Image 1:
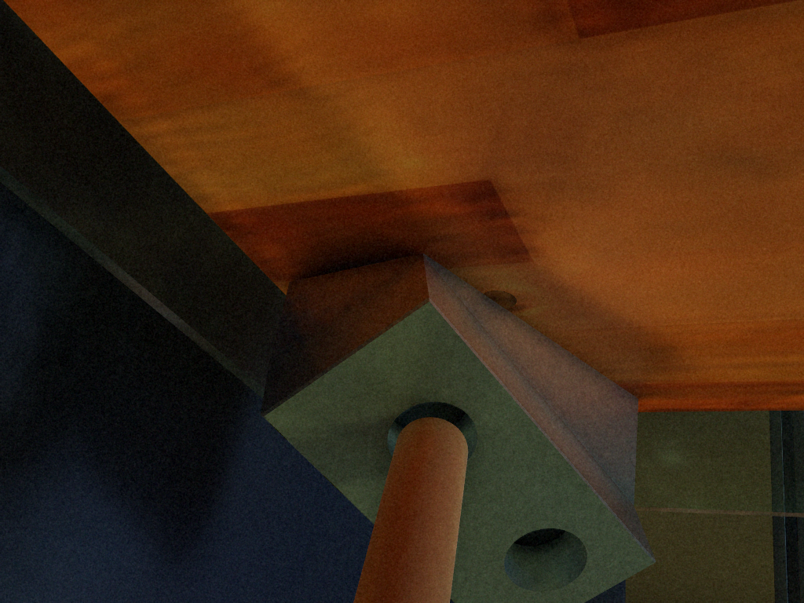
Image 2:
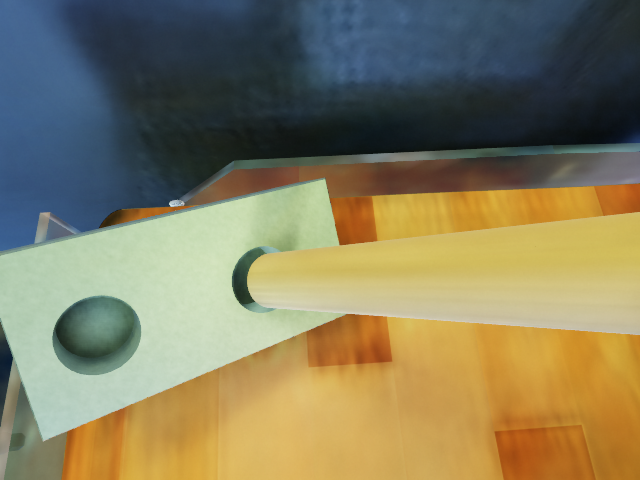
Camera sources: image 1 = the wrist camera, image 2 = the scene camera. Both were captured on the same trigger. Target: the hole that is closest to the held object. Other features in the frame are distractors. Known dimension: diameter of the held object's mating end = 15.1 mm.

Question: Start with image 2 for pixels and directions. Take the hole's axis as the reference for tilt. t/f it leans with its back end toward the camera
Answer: false

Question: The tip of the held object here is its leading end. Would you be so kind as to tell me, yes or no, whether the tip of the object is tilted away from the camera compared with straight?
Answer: No

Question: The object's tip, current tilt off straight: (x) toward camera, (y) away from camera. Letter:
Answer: x

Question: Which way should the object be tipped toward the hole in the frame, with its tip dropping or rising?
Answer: rising
